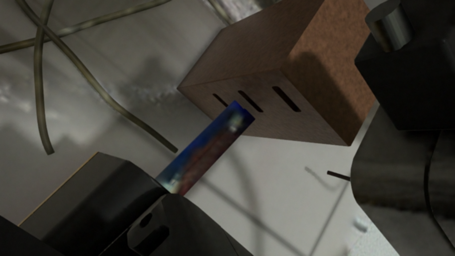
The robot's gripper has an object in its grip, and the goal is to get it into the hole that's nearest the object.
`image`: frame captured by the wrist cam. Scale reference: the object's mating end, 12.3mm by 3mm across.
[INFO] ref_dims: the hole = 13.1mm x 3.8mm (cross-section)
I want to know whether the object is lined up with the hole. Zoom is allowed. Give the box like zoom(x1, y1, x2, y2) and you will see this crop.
zoom(110, 40, 290, 220)
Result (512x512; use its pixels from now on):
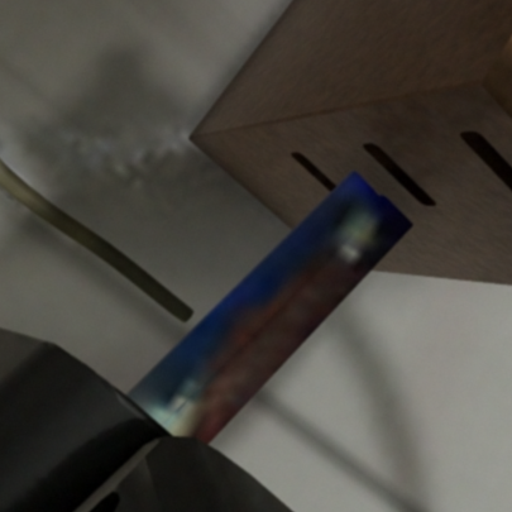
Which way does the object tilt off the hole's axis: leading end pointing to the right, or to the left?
right
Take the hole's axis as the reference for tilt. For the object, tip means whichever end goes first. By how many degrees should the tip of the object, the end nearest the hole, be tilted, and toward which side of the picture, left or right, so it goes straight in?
10° to the left
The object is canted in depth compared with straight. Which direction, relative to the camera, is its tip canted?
Toward the camera
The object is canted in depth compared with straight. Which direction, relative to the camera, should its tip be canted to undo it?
Away from the camera
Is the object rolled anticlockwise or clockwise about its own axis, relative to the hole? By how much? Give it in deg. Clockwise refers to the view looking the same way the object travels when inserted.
anticlockwise, 8°
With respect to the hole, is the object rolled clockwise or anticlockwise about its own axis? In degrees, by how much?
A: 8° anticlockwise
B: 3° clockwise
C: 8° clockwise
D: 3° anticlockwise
A
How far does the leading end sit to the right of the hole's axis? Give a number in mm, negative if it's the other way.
0
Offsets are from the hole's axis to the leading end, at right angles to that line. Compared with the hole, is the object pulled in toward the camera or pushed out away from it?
Pushed out
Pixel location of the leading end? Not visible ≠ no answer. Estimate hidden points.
(384, 196)
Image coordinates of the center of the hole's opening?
(399, 175)
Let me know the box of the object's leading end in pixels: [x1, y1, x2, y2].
[355, 167, 413, 225]
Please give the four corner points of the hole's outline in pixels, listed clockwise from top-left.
(359, 144), (374, 142), (439, 206), (423, 206)
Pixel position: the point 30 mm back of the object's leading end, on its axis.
(227, 358)
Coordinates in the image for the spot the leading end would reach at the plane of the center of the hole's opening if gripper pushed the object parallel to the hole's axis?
(396, 179)
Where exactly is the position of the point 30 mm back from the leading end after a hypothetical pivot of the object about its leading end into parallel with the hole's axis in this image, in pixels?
(259, 383)
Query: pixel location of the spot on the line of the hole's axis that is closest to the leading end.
(388, 192)
